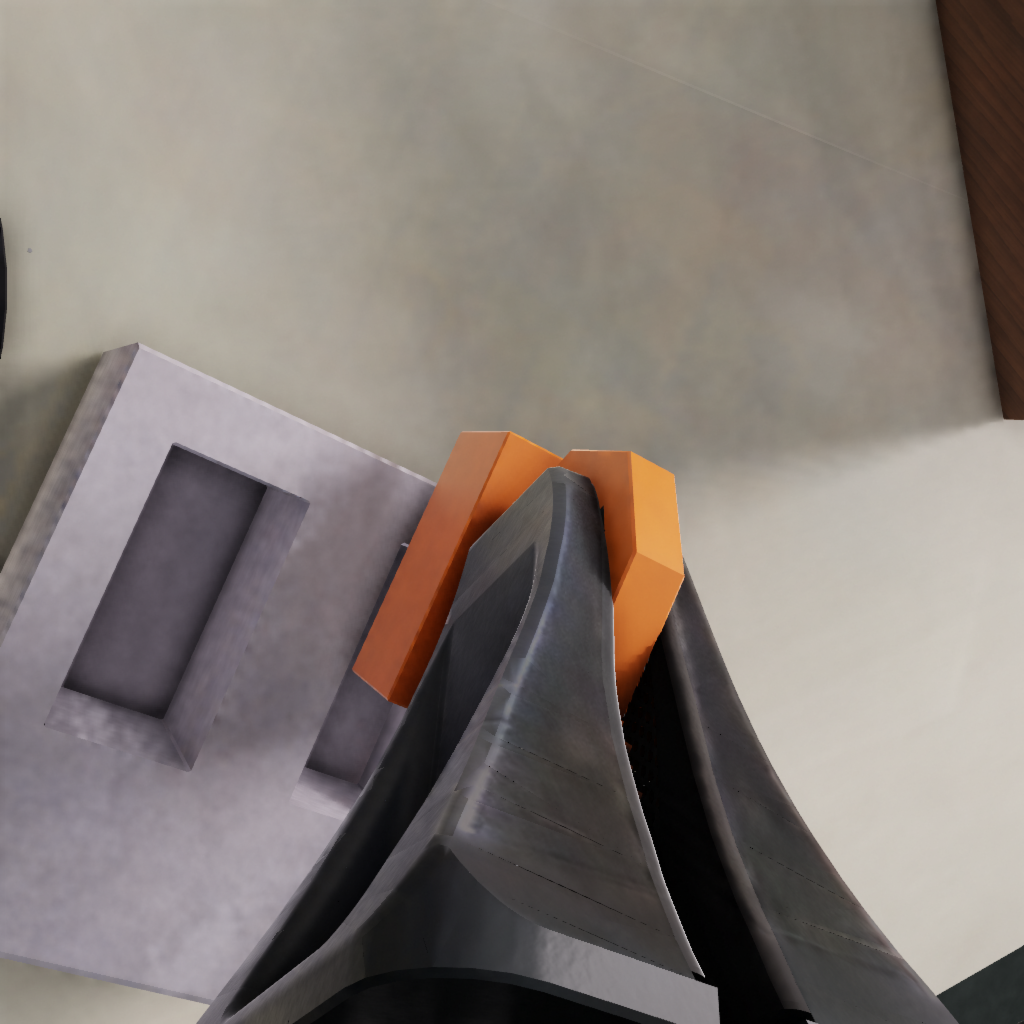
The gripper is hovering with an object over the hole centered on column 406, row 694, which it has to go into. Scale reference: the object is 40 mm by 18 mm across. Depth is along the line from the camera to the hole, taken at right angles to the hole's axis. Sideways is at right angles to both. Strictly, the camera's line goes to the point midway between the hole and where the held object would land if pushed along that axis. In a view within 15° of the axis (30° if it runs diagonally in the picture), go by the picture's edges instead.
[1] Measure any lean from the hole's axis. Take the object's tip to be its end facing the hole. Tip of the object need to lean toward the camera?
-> Yes
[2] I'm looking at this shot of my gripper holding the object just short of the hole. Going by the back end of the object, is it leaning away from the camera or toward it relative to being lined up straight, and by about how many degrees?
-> Toward the camera, 4.1°
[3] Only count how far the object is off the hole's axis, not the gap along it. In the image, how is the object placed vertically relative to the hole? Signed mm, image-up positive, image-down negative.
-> +20.4 mm
